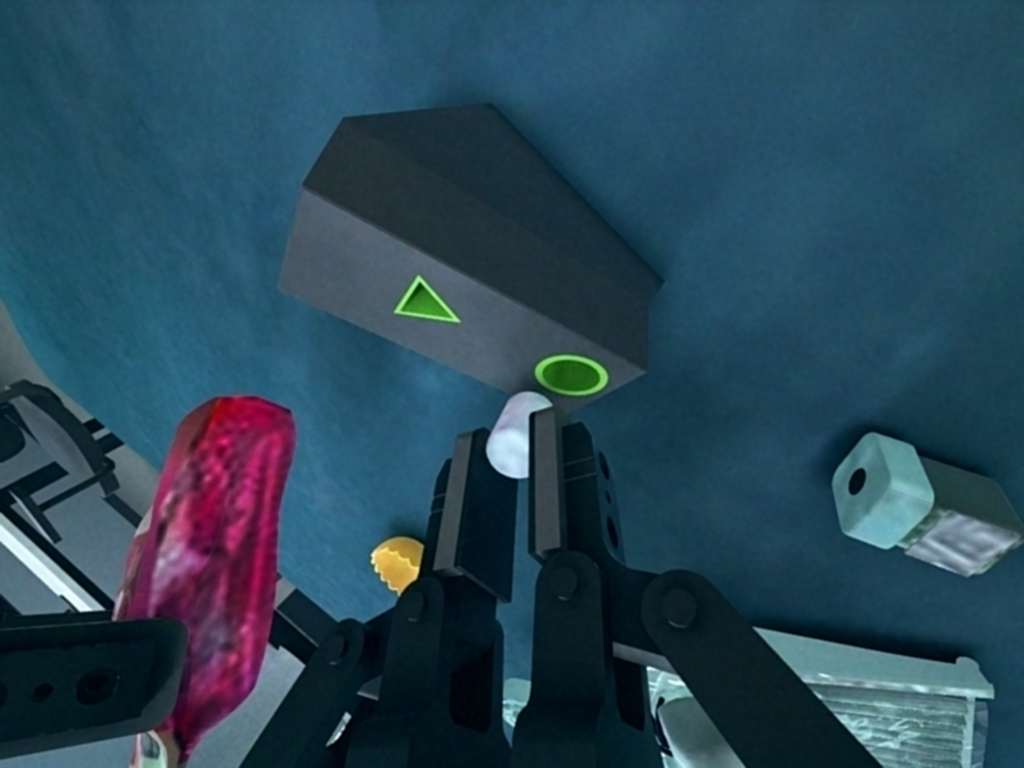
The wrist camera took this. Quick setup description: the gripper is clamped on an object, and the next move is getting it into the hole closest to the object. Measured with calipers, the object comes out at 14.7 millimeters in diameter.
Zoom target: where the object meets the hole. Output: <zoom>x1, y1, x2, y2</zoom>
<zoom>440, 340, 620, 520</zoom>
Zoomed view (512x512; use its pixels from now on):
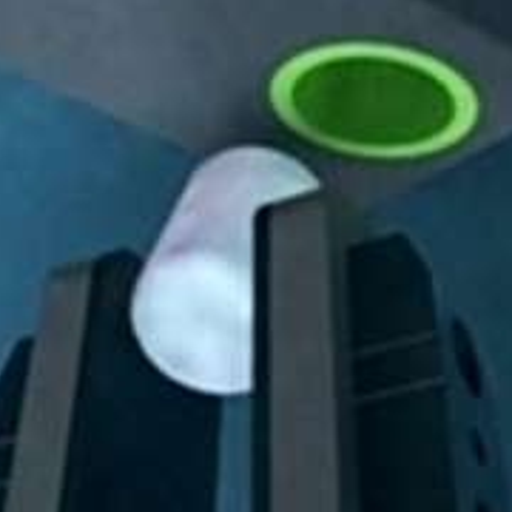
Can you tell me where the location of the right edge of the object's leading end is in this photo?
(331, 222)
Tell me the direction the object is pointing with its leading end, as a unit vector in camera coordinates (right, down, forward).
[0.23, -0.44, 0.87]
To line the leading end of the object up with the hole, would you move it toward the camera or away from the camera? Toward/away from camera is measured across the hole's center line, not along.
toward
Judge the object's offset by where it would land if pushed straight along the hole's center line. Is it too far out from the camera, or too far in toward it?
Too far out from the camera, 10.3 mm.
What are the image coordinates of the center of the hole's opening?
(372, 103)
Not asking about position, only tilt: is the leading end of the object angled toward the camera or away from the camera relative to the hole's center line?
away
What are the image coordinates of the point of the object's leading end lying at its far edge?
(247, 269)
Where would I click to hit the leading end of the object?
(258, 208)
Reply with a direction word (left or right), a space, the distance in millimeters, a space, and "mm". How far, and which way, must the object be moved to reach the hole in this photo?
right 9.5 mm
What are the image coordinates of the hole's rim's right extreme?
(455, 115)
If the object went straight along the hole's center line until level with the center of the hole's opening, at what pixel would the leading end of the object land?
(268, 144)
